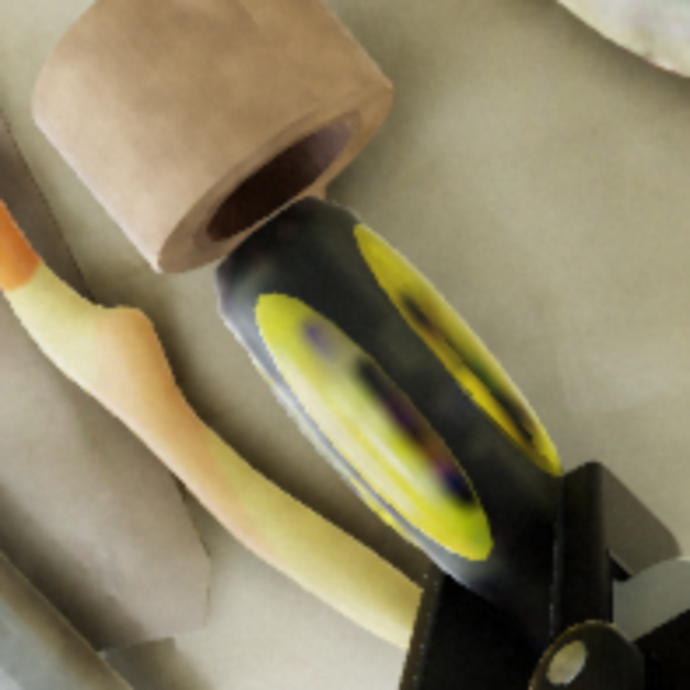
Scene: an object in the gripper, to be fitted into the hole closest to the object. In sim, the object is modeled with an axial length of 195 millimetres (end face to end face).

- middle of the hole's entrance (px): (280, 183)
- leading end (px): (259, 229)
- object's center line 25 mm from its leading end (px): (372, 363)
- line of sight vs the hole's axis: 76.3°
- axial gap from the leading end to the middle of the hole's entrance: 2.7 mm

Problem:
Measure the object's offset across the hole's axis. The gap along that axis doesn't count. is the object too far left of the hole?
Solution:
yes

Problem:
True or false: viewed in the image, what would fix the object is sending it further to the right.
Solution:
True

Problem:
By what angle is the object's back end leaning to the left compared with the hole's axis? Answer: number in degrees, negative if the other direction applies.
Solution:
-1.3

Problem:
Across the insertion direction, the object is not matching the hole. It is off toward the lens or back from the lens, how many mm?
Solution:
Back from the lens, 3.1 mm.

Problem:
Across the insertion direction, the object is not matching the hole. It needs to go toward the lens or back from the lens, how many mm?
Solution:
Toward the lens, 3.1 mm.

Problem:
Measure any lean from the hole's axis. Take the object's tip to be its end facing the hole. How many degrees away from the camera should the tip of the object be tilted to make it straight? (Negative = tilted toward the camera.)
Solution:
3.5°

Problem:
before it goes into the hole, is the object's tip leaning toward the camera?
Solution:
yes
